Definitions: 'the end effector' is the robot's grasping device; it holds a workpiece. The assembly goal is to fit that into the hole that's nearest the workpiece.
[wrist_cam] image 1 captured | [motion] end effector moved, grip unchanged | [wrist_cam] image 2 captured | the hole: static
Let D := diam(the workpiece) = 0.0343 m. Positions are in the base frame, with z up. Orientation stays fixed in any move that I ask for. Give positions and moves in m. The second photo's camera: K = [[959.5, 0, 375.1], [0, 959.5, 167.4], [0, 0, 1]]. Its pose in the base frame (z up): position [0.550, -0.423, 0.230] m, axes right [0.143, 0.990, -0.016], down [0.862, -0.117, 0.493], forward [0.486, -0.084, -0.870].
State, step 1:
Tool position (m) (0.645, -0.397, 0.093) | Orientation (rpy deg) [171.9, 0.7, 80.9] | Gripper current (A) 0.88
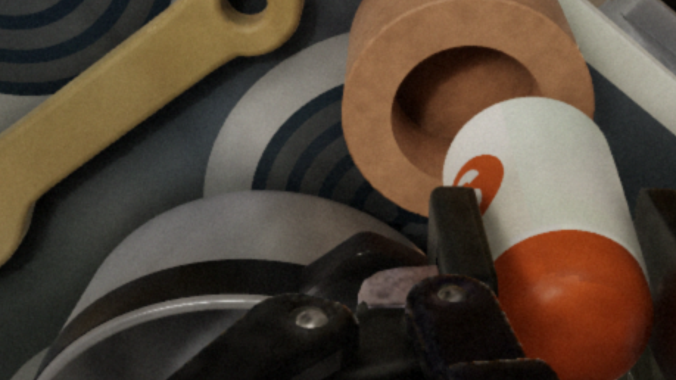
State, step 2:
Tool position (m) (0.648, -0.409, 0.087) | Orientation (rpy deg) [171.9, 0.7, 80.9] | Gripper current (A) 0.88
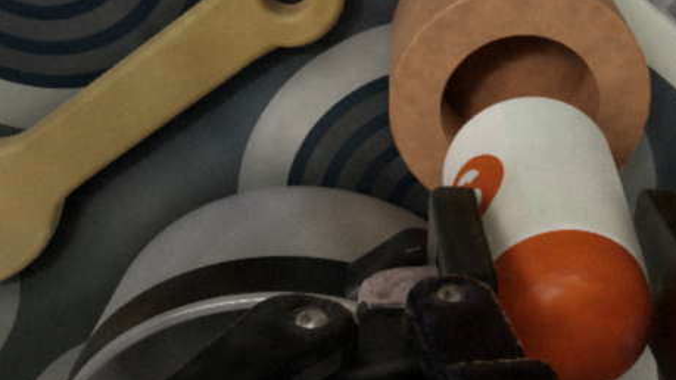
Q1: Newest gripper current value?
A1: 0.88 A
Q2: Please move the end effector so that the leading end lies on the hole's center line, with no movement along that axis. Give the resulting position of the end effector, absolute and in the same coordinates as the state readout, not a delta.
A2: (0.644, -0.408, 0.087)
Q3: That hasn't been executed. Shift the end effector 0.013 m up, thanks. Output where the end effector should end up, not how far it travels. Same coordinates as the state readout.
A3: (0.648, -0.409, 0.100)
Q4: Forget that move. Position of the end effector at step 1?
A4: (0.645, -0.397, 0.093)
